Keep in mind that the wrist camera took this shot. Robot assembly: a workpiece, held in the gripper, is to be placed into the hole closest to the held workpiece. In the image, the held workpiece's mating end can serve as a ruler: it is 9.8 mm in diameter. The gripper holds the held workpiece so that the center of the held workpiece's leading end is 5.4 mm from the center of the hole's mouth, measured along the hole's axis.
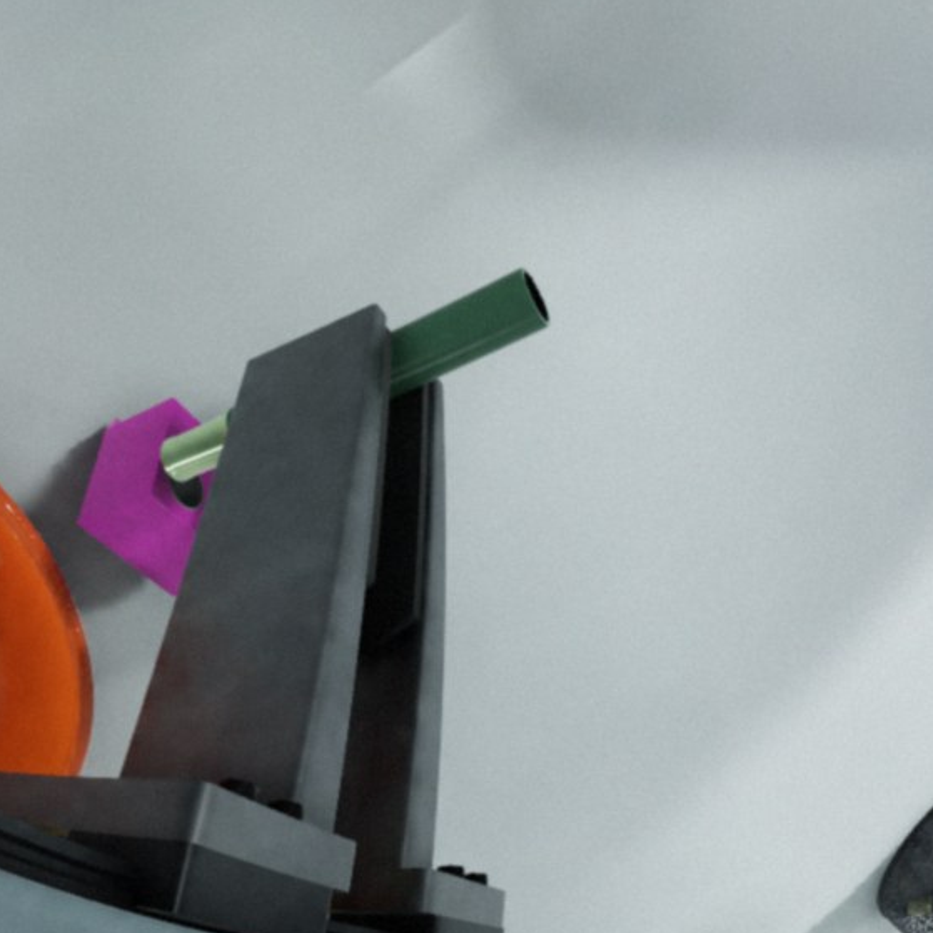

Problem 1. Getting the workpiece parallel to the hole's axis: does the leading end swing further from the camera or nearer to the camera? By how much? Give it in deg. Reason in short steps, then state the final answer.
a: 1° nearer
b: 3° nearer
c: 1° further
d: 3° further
If it were straight, the workpiece would be seen about 55° from end-on
It's seen about 52° from end-on
Its rear end leans 55 - 52 = 3° nearer to the camera, so its leading end points further from the camera
Final answer: b
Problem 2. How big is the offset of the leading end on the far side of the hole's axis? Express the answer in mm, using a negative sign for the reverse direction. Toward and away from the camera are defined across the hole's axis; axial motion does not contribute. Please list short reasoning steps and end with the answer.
Leading end at (174, 460), hole at (186, 483)
Gap along the axis ≈ 5.4 mm
Pushed straight in, it lands at (156, 468)
Its miss has a component of 21.9 px nearer to the camera
Scale that way ≈ 2.6 px/mm
Offset = 21.9 / 2.6 = 8.4 mm
Final answer: -8.4
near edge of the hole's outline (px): (172, 489)
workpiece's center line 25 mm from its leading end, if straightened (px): (267, 419)
